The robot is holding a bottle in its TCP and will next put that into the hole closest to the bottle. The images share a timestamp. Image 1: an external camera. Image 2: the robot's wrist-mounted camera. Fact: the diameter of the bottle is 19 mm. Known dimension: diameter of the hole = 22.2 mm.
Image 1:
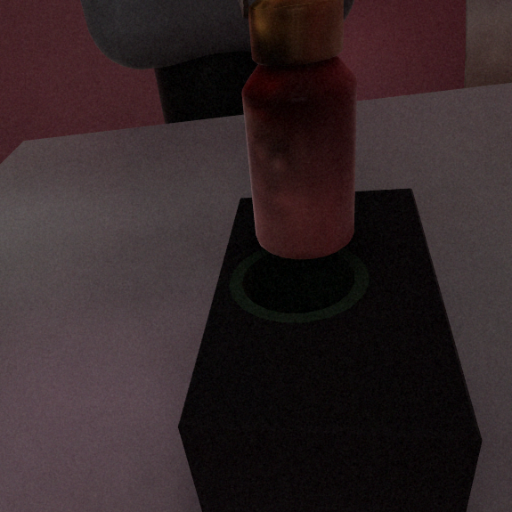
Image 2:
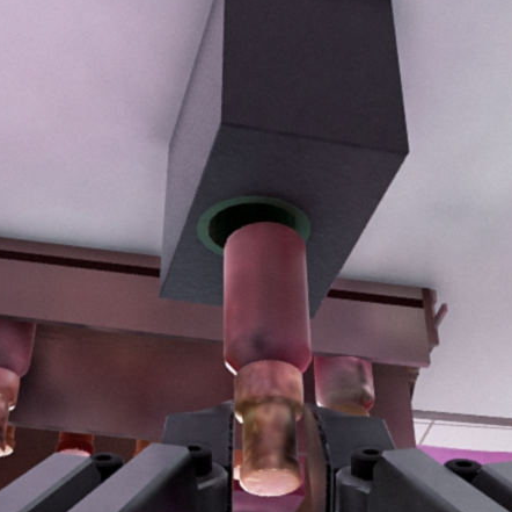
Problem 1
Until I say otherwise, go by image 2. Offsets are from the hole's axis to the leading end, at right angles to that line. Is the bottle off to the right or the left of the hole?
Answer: It's off to the right.
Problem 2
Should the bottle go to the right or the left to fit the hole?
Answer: It should go to the left.
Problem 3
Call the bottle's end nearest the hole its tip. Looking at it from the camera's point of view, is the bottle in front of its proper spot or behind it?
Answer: front
